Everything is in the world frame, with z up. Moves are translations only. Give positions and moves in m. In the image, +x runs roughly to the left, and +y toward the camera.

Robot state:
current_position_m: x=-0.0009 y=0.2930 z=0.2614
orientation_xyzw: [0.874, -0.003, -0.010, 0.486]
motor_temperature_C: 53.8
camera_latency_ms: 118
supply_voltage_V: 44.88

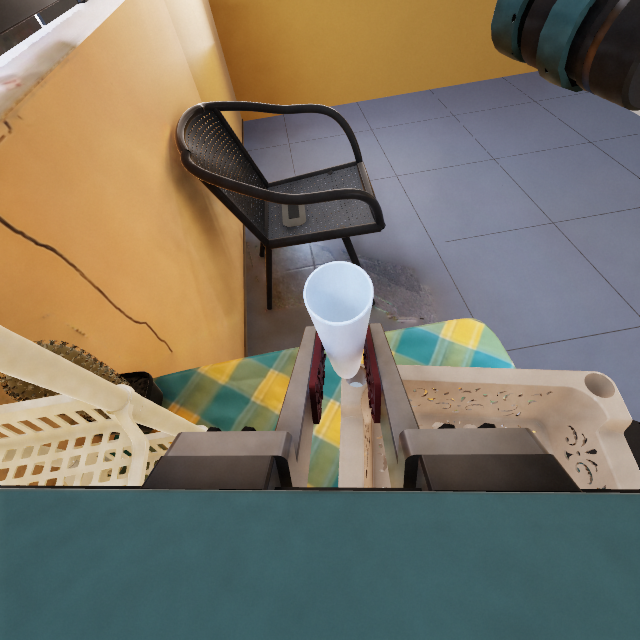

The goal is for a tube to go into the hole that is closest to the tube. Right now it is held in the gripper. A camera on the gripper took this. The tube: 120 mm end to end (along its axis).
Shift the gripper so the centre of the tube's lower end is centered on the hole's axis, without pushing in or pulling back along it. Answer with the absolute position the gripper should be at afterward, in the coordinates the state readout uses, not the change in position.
x=-0.0076 y=0.2930 z=0.2614
